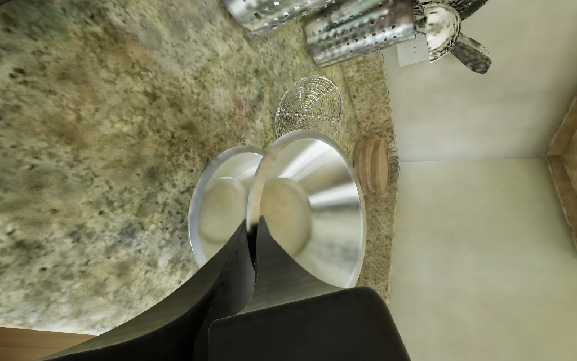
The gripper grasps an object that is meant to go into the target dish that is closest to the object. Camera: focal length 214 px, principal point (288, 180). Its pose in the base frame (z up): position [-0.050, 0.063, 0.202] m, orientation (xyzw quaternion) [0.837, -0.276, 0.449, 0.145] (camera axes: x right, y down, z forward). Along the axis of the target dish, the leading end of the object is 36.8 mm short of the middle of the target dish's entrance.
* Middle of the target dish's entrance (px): (253, 214)
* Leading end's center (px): (282, 218)
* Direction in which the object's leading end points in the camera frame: [-0.70, 0.13, 0.70]
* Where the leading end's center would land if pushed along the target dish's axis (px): (253, 215)

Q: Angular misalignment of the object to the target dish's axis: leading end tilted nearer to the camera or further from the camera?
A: Further

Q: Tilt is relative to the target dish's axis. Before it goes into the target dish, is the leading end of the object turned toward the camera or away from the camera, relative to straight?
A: away

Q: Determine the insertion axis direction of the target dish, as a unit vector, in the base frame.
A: [0.00, 0.00, -1.00]

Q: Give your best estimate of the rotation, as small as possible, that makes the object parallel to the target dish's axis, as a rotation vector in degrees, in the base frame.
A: [12, 4, 0]

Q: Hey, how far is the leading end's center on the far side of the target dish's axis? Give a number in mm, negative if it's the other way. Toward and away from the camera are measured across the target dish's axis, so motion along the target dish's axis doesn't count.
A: -0.5
